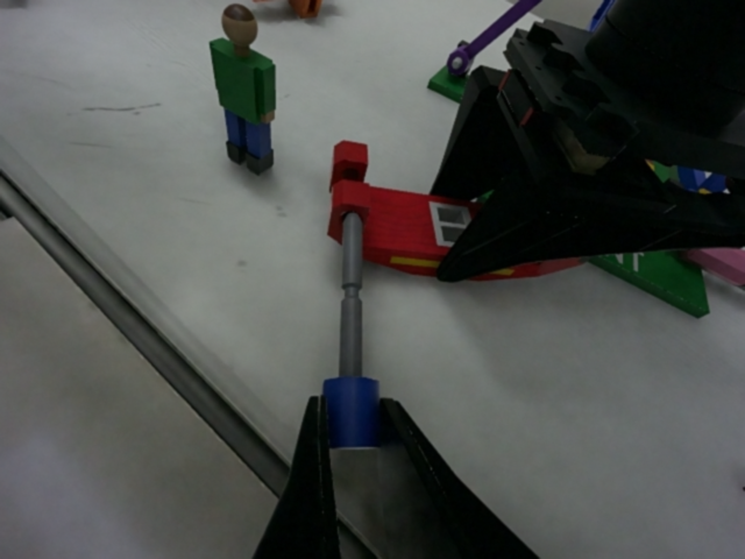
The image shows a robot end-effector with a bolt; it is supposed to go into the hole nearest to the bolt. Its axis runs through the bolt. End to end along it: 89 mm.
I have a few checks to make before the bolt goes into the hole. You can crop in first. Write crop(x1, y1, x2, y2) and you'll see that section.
crop(270, 130, 450, 310)
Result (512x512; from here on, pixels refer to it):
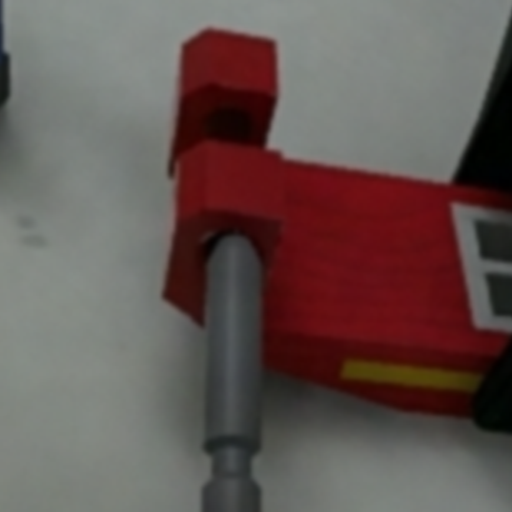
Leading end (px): (234, 244)
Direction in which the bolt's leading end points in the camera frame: [-0.02, -0.88, 0.47]
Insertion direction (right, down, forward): [-0.04, -0.84, 0.55]
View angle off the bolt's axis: 51°
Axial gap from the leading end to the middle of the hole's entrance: 29.7 mm
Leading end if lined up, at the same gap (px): (229, 260)
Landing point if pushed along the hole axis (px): (233, 113)

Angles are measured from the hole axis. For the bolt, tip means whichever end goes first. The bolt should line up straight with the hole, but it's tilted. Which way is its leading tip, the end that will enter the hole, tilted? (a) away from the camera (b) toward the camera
b

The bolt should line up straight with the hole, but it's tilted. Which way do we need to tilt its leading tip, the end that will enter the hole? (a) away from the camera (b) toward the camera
a

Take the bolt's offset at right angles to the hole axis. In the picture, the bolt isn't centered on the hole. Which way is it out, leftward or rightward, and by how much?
Rightward, 0.9 mm

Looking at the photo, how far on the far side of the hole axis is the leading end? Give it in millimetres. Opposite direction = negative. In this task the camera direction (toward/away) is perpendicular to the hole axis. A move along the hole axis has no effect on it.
-3.5
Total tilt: 5°
